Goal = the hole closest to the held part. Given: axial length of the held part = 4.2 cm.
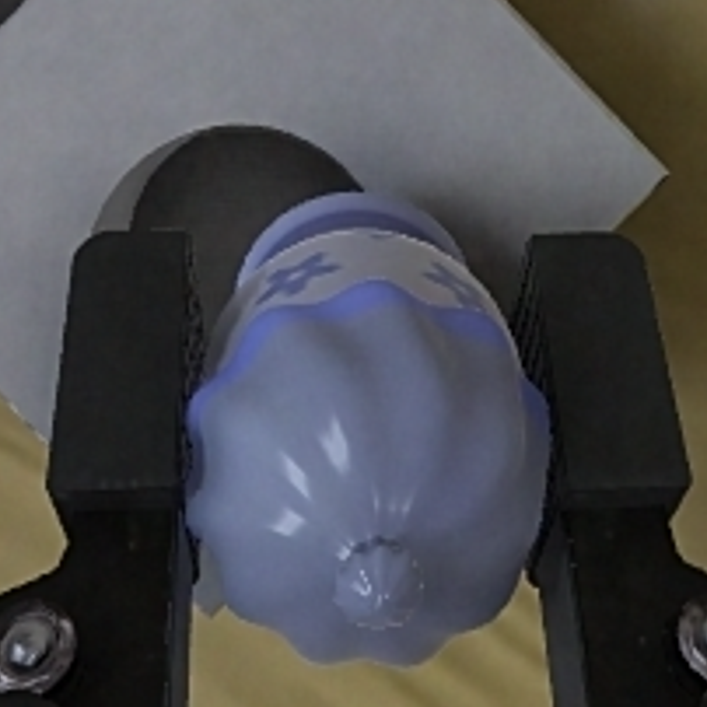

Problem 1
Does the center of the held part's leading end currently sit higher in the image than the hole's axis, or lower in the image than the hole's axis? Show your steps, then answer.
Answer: Leading end at (354, 304), hole at (238, 277)
Gap along the axis ≈ 4.8 mm
Pushed straight in, it lands at (353, 296)
Its miss has a component of 19.7 px down in the image
Scale that way ≈ 11.54 px/mm
Offset = 19.7 / 11.54 = 1.7 mm
Answer: Lower
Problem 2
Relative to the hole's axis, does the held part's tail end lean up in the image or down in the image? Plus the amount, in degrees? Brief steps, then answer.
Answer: Leading end at (354, 304)
30 mm back along its center line: (370, 488)
If it were straight, that would be at (363, 378)
The difference has a component of 113.9 px down in the image
At about 16.53 px/mm, that's 113.9 / 16.53 = 6.9 mm
Its tail end leans asin(6.9 / 30) = 13° that way, so its leading end points up in the image
Answer: Down, 13°
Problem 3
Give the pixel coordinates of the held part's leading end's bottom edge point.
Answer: (353, 415)
